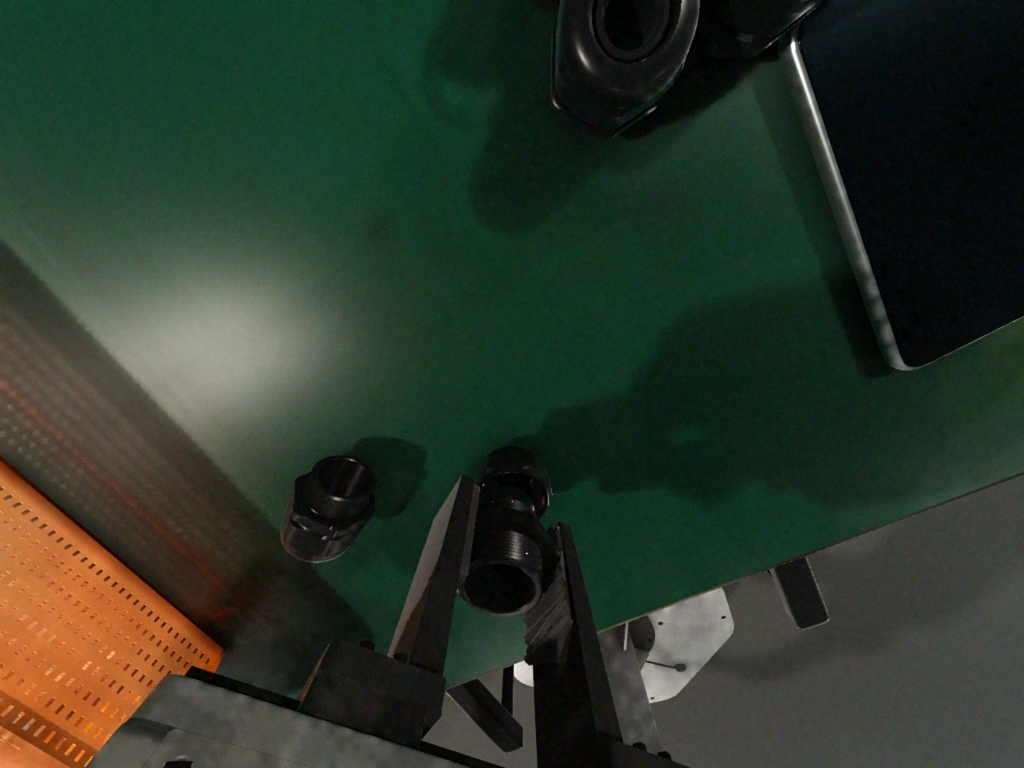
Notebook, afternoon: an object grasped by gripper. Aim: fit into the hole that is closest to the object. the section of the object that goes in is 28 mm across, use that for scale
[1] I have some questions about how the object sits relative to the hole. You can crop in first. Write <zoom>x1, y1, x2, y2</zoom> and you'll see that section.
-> <zoom>420, 440, 600, 620</zoom>
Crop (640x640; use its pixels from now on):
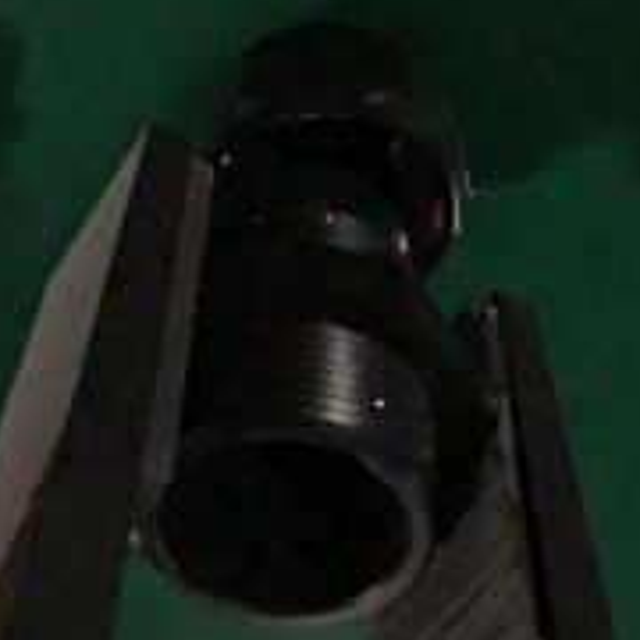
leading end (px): [304, 221]
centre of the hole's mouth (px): [325, 216]
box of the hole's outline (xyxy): [210, 118, 440, 307]
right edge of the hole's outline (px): [441, 222]
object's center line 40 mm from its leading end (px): [285, 484]
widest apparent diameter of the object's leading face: 163 px
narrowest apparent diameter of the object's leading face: 126 px
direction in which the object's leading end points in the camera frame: [0.03, -0.41, 0.91]
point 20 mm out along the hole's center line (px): [320, 319]
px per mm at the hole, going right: 7.0
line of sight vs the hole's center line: 39 degrees
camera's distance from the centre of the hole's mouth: 18.7 cm
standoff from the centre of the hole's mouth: 5 mm
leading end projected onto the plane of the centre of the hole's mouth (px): [306, 196]
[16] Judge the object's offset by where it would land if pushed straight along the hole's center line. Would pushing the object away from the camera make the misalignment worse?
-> No
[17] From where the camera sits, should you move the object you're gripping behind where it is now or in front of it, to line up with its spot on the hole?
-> Behind
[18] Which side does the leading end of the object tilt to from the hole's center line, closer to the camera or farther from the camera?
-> closer
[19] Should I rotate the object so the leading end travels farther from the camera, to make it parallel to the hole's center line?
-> yes
